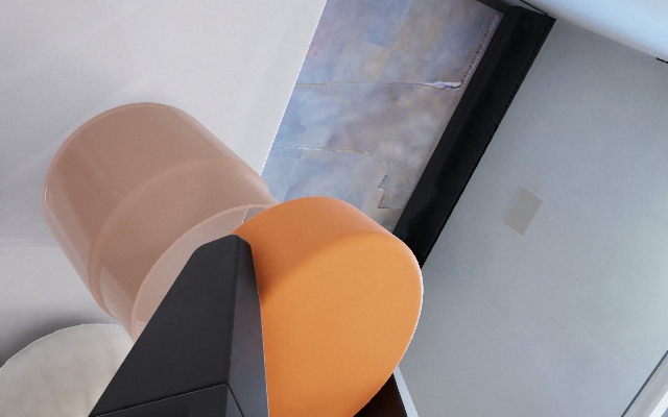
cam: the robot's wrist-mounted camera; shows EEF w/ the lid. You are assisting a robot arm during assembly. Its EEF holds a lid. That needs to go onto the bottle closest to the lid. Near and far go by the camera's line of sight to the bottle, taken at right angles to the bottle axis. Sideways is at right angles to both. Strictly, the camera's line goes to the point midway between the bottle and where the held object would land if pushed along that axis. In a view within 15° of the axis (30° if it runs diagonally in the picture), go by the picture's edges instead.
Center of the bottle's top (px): [226, 289]
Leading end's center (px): [284, 305]
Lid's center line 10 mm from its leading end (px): [309, 330]
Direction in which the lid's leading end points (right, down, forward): [-0.60, -0.43, 0.67]
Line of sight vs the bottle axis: 52 degrees
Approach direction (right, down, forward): [-0.62, -0.51, 0.59]
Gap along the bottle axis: 15 mm
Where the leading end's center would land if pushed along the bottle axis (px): [249, 268]
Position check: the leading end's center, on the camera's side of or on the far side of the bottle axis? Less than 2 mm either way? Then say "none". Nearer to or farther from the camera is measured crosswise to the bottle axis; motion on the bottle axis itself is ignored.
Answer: none
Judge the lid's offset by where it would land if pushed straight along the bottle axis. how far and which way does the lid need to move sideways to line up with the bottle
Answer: 7 mm left
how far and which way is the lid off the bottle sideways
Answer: 7 mm right
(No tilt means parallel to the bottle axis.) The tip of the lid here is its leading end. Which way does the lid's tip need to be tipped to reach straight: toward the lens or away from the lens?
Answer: Toward the lens, by 7°.
